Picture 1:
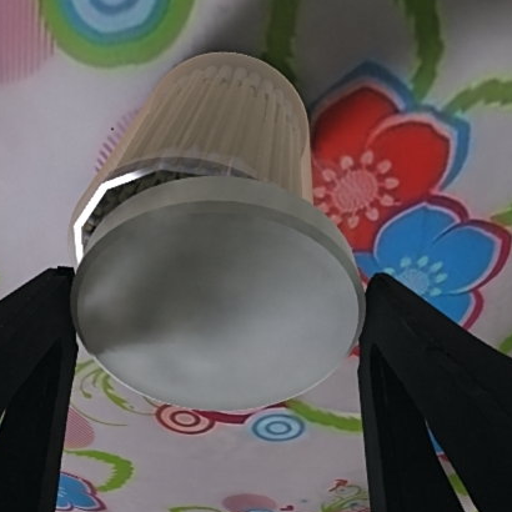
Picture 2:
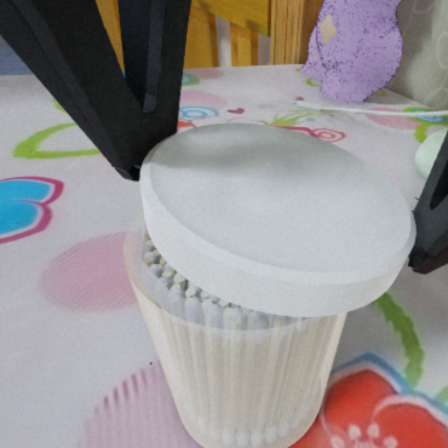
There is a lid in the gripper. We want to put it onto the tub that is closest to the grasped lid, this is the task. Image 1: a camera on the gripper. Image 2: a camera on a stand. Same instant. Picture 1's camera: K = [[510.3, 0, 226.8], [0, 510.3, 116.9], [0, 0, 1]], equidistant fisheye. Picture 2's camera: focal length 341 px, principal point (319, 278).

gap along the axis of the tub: 0.0069 m
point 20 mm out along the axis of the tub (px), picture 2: (251, 152)
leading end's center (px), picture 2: (283, 218)
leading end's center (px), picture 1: (219, 297)
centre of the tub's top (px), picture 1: (187, 270)
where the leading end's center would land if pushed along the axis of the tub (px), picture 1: (223, 275)

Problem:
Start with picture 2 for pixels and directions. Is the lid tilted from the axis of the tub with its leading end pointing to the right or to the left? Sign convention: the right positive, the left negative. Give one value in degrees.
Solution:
-7

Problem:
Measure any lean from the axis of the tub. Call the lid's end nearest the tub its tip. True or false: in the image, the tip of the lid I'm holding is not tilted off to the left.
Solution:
False
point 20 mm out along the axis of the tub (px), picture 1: (168, 339)

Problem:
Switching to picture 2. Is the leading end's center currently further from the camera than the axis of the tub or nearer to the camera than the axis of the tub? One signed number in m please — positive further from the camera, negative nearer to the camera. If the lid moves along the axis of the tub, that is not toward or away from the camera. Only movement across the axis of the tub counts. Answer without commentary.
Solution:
-0.0024

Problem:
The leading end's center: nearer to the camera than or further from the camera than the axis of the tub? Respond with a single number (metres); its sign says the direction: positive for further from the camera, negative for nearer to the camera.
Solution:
-0.0024

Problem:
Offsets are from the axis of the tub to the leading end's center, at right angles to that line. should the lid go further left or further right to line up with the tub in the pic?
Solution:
further left
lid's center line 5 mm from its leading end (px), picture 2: (287, 198)
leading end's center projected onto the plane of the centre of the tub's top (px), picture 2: (281, 242)

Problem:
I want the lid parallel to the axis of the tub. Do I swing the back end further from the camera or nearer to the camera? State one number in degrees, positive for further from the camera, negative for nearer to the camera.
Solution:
1

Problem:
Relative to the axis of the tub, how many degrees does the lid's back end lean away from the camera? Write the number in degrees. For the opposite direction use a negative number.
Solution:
-1
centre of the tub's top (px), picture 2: (251, 234)
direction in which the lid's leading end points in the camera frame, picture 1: [0.00, -0.37, 0.93]
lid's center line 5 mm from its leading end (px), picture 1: (218, 315)
